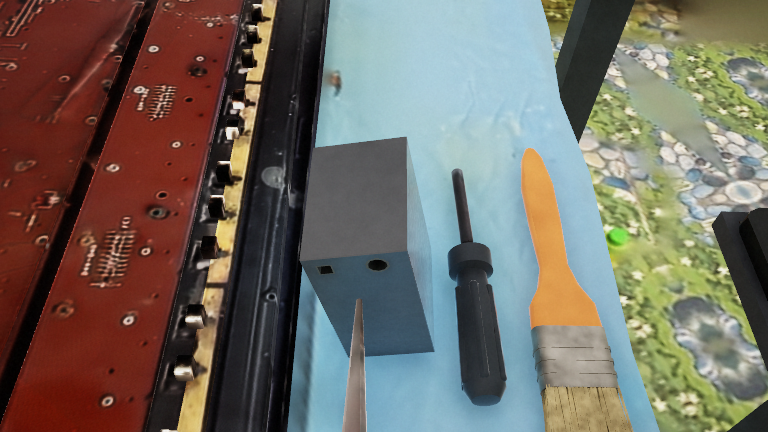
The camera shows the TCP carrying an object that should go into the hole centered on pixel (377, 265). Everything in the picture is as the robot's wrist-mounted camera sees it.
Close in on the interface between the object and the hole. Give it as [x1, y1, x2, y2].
[270, 200, 440, 370]
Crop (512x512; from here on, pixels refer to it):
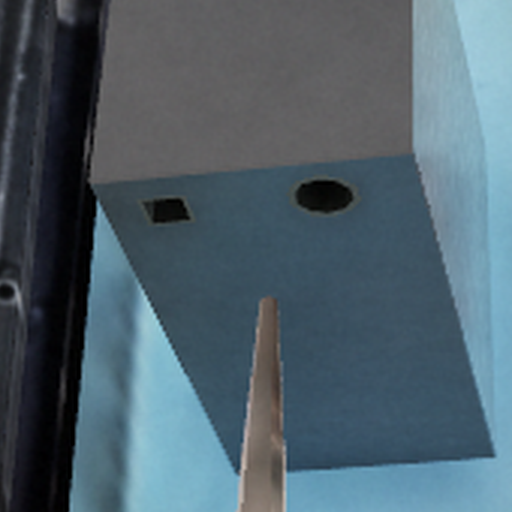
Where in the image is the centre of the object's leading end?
(269, 302)
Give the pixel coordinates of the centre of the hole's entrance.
(323, 196)
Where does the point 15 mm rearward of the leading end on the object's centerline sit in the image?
(265, 403)
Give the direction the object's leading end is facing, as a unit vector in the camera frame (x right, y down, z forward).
[0.00, -0.63, 0.77]
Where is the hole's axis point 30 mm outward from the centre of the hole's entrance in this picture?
(317, 426)
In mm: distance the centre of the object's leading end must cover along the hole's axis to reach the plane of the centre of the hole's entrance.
12.5 mm
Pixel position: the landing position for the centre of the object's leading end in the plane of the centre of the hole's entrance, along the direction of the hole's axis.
(273, 211)
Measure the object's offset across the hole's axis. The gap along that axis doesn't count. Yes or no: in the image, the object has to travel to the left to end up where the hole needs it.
No
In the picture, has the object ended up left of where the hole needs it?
Yes
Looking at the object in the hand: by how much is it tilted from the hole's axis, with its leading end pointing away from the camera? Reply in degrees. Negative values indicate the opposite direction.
12
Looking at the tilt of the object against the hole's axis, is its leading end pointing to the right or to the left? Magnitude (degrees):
1 degree left
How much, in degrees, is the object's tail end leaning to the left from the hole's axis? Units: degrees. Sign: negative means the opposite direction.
-1
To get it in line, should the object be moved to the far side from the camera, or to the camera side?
To the camera side, 3.5 mm.
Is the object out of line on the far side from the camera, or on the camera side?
On the far side from the camera, 3.5 mm.
